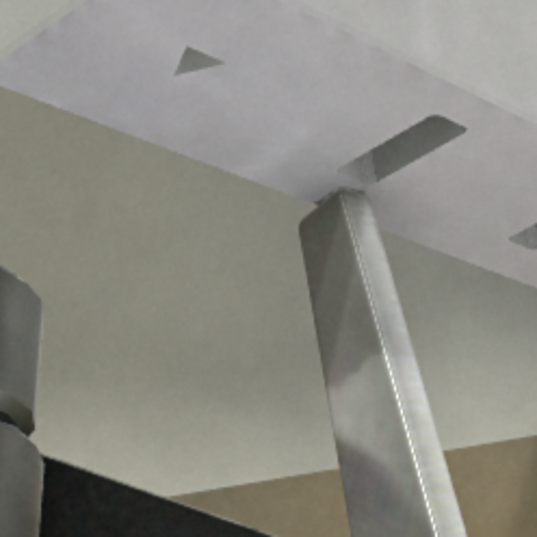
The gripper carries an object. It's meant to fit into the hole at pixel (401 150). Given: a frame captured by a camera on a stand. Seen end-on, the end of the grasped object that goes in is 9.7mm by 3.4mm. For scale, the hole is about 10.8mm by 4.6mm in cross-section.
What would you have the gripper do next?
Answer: Swing the object's back end 2.5° to the left and 3.0° away from the viewer, pivoting on its leading end. Twist it 11.0° clockwise, as seen from its back end. Shift the object 0.0065 m to the right and 0.0075 m toward the viewer. Then push it straight in.
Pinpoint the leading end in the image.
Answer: (332, 205)
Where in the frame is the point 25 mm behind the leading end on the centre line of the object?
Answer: (392, 476)
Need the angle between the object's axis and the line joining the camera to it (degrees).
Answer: 59.6°
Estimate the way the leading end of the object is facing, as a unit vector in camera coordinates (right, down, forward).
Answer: [-0.22, -0.83, 0.51]
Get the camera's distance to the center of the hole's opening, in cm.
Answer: 15.5 cm
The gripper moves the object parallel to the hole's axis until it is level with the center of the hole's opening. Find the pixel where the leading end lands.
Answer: (332, 205)
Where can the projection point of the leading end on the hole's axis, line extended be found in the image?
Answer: (401, 150)
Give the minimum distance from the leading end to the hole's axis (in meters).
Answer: 0.0099 m
